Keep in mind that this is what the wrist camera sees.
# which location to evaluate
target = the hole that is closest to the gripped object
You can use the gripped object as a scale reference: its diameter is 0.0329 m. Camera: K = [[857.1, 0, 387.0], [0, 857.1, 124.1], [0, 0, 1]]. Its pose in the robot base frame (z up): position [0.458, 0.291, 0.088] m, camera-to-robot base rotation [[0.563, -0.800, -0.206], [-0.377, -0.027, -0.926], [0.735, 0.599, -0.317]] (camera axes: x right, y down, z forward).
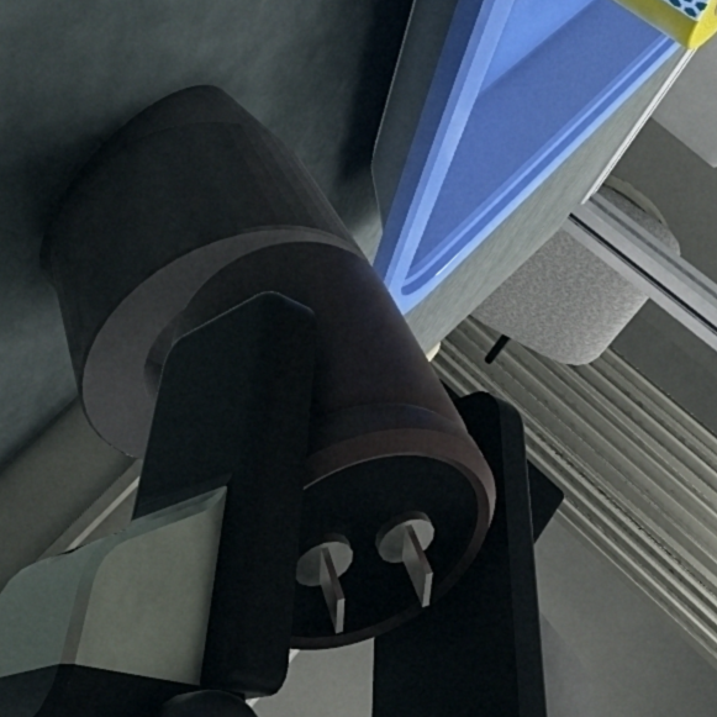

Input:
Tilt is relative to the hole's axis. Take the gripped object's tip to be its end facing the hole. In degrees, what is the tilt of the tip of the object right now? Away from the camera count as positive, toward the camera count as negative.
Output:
+7°
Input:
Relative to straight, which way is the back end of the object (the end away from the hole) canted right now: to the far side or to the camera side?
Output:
Camera side
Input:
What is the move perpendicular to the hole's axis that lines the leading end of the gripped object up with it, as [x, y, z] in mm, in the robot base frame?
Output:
[-18.6, -9.5, 5.8]
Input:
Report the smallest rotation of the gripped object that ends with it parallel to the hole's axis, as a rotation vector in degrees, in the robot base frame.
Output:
[8, -1, 1]
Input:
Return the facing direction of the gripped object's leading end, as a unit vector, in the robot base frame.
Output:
[-0.02, -0.64, -0.77]
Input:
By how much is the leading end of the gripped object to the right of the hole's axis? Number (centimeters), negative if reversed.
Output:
0.73
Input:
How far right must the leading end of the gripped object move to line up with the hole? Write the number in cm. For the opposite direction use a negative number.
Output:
-0.73
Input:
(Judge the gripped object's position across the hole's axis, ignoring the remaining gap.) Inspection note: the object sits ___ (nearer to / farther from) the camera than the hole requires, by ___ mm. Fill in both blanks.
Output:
Nearer to, 20.4 mm
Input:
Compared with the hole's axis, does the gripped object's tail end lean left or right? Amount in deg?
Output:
4° left
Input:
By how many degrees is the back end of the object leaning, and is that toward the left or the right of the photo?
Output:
4°, toward the left.
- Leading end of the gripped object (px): (283, 331)
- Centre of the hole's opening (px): (242, 354)
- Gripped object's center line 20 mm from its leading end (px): (319, 429)
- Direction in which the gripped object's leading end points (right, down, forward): [-0.34, -0.43, 0.84]
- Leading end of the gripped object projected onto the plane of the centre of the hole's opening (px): (247, 258)
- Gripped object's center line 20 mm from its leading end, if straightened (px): (335, 435)
